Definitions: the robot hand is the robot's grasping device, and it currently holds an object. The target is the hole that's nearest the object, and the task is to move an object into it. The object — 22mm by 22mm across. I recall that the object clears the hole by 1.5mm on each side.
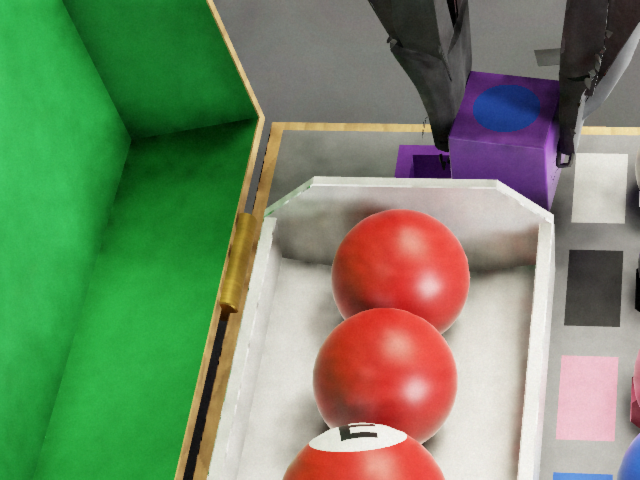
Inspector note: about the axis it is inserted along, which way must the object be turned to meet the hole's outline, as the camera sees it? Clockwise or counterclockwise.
counterclockwise

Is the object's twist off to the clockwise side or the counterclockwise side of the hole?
clockwise

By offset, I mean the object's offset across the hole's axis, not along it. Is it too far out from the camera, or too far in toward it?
Too far in toward the camera, 3 mm.

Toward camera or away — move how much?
3 mm away from the camera.

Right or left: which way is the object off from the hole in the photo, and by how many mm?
Right, 12 mm

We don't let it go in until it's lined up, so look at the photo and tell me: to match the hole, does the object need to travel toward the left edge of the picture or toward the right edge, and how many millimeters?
Toward the left edge, 12 mm

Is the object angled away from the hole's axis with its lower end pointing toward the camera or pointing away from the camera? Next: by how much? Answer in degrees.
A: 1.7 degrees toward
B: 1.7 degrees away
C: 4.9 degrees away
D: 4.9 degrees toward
C

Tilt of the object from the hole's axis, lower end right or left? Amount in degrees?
right, 0.9 degrees

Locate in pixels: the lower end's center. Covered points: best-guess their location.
(511, 176)

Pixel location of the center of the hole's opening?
(461, 190)

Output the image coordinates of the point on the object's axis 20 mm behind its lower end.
(506, 114)

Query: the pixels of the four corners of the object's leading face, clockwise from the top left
(474, 137), (567, 148), (548, 217), (453, 205)

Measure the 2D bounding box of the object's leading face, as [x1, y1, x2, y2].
[453, 137, 567, 217]

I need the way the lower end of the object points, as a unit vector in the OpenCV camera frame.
[0.11, 0.67, 0.73]

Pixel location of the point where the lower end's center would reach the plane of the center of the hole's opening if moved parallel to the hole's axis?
(511, 196)

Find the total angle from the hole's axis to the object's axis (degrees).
4.9 degrees
